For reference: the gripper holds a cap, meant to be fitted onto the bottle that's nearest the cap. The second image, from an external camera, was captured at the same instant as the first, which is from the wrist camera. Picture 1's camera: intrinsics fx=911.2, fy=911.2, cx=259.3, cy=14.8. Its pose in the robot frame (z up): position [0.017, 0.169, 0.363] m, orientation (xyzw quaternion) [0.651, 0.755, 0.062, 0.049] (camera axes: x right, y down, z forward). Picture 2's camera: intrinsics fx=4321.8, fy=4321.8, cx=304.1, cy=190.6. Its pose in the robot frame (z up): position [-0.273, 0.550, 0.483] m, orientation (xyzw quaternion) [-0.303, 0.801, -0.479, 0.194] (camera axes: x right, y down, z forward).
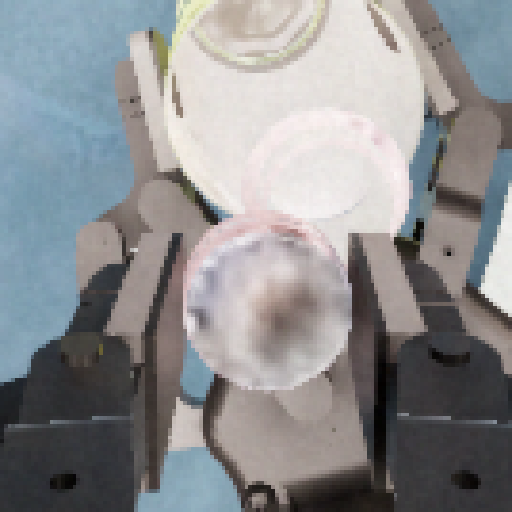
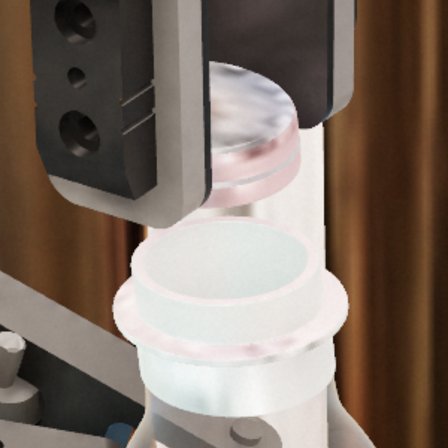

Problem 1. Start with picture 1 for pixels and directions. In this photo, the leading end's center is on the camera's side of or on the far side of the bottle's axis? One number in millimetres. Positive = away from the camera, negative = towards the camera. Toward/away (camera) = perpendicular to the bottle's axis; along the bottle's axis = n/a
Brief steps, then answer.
Picture 1: leading end at (265, 290), bottle at (330, 206)
Picture 2: leading end at (195, 157), bottle at (225, 258)
Let g be the gap along the axis, d the offset away from picture 1's camera, and s the offset to the right in picture 1
s ≈ -13.0 mm
In picture 1 it looks 11.4 mm out along the axis: 0.37 g + 0.93 d + 0.1 s = 11.4
In picture 2 it looks 13.6 mm out along the axis: 0.88 g + 0.23 d - 0.42 s = 13.6
Solving: g = 6.3 mm, d = 11.1 mm
So: 11.1
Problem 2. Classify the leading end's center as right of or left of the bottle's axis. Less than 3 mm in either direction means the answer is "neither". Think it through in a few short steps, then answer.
Leading end at (265, 290), bottle at (330, 206)
Gap along the axis ≈ 6.4 mm
Pushed straight on, it lands at (264, 274)
Its miss has a component of 73.6 px left
Scale that way ≈ 5.66 px/mm
Offset = 73.6 / 5.66 = 13.0 mm
So: Left
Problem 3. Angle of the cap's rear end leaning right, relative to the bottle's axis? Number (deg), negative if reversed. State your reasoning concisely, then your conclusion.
Leading end at (265, 290)
10 mm back along its center line: (265, 314)
If it were straight, that would be at (266, 319)
The difference has a component of 0.6 px left
At about 6.25 px/mm, that's 0.6 / 6.25 = 0.1 mm
Its rear end leans asin(0.1 / 10) = 1° that way, so its leading end points right
So: -1
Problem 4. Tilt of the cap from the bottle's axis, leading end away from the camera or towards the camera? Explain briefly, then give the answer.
Leading end at (265, 290)
10 mm back along its center line: (265, 314)
If it were straight, that would be at (266, 319)
The difference has a component of 4.6 px towards the camera
At about 5.85 px/mm, that's 4.6 / 5.85 = 0.8 mm
Its rear end leans asin(0.8 / 10) = 5° that way, so its leading end points away from the camera
So: Away
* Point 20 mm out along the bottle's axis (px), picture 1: (341, 253)
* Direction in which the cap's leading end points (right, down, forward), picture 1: [0.01, -0.08, 1.00]
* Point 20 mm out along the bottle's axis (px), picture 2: (221, 122)
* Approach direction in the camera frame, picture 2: [0.02, 0.88, 0.47]
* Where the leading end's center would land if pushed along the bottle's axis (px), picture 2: (196, 199)
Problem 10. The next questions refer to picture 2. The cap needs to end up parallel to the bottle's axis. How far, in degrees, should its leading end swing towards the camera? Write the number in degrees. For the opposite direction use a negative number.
2
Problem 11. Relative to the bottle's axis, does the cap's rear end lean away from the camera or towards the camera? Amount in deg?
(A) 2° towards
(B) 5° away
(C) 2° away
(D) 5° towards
A
